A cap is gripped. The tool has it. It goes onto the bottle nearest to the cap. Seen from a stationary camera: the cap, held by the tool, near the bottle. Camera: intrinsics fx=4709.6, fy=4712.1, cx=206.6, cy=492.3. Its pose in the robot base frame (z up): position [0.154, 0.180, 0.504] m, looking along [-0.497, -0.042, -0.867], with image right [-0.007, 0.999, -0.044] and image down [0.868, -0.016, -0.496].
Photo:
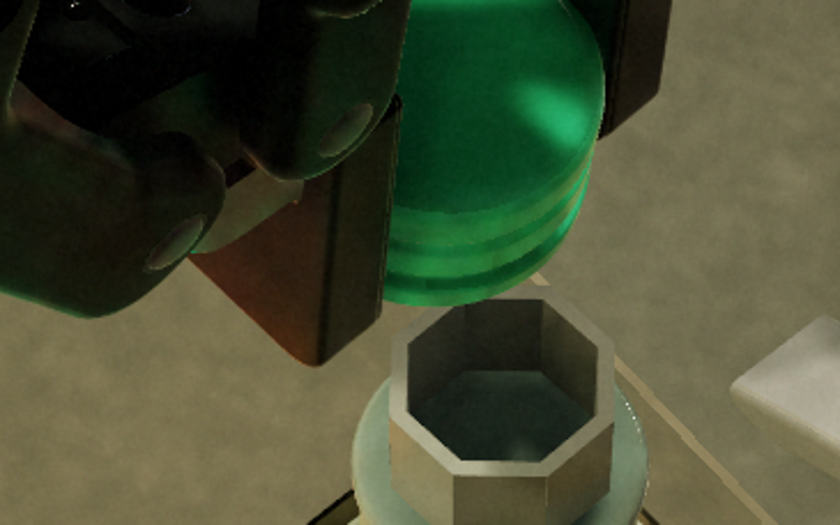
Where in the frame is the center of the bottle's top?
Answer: [503, 378]
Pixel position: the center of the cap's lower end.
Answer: [426, 167]
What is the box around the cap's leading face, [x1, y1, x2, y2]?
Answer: [267, 29, 584, 310]
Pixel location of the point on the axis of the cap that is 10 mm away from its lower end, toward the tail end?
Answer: [437, 105]
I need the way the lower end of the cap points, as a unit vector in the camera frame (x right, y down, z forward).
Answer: [-0.04, 0.42, 0.91]
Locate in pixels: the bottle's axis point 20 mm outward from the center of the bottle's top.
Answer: [506, 250]
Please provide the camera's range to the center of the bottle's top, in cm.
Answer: 39.8 cm
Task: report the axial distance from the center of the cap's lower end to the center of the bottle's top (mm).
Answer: 27.8
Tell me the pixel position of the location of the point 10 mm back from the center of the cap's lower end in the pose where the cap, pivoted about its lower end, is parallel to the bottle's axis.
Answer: [425, 96]
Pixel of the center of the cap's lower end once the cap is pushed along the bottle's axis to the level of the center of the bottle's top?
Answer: [427, 350]
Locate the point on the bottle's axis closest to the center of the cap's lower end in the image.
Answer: [507, 197]
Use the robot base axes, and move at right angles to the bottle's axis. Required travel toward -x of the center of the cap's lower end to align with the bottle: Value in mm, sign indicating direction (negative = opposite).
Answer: -2.9
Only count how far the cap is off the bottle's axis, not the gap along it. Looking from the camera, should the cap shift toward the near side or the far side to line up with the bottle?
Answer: Near side
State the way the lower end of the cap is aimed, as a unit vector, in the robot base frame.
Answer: [-0.09, -0.09, -0.99]
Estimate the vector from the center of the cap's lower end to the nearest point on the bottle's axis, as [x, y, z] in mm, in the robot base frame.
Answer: [2.9, 6.4, 0.0]
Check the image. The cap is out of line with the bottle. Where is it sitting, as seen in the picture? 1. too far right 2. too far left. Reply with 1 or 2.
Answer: 2
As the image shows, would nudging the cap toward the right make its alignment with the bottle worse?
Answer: No
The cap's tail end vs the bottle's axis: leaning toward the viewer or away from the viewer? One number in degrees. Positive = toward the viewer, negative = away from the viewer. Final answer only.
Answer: 4.9
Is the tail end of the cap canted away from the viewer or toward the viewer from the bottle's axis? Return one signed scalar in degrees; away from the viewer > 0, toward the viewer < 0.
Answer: -4.9
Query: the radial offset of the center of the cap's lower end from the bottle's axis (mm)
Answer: 7.0
